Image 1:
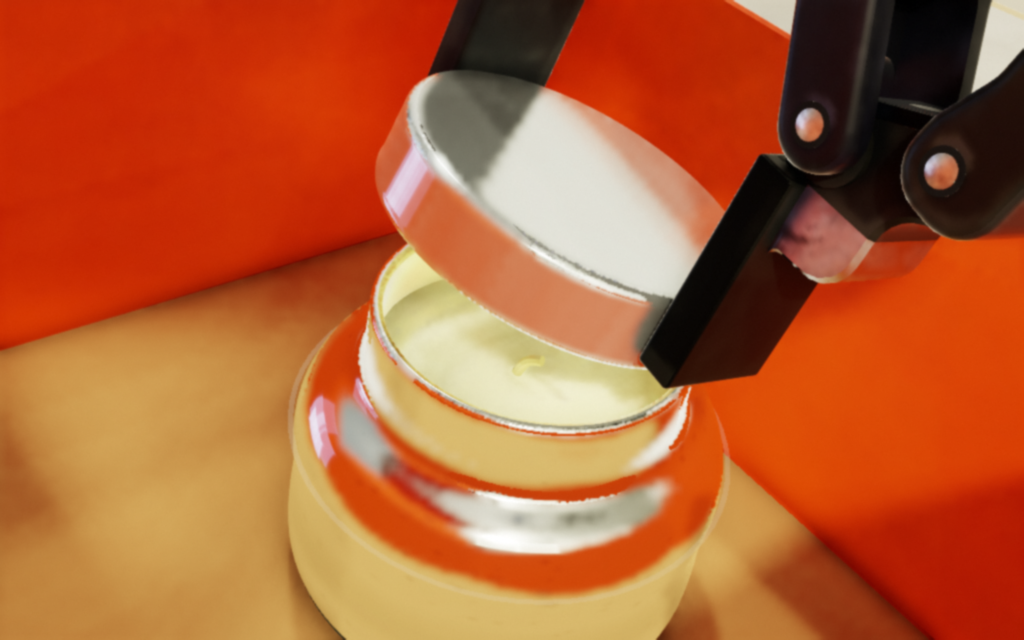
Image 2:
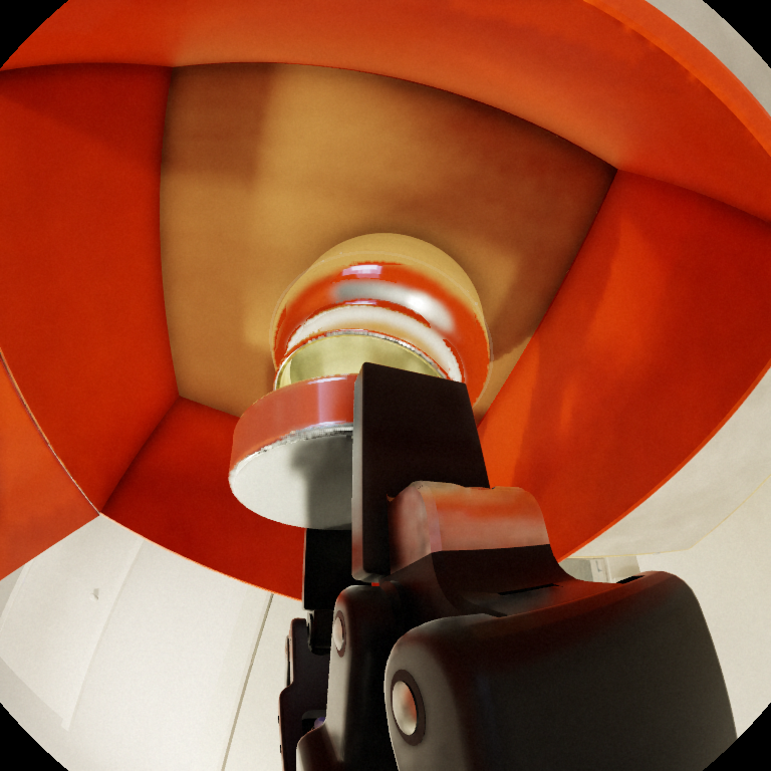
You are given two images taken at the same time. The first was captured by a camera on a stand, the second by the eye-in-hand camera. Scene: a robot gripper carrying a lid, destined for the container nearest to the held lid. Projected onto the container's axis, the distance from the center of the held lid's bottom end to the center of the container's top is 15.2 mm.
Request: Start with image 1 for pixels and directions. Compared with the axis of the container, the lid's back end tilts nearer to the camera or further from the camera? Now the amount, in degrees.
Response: 8° further
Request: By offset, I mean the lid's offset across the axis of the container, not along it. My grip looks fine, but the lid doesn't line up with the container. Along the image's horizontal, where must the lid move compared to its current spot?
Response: To the right of it.
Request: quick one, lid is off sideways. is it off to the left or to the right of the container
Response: to the left
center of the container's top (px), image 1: (537, 312)
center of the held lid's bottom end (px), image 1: (548, 241)
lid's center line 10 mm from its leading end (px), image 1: (577, 193)
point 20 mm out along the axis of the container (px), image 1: (558, 219)
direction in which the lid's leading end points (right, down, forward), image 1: [-0.45, 0.74, 0.50]
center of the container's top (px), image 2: (362, 414)
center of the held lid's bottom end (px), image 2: (351, 450)
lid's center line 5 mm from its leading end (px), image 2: (352, 466)
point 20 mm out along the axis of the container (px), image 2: (348, 466)
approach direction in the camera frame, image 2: [0.14, -0.63, 0.77]
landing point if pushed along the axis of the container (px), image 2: (361, 412)
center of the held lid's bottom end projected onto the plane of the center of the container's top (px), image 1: (533, 310)
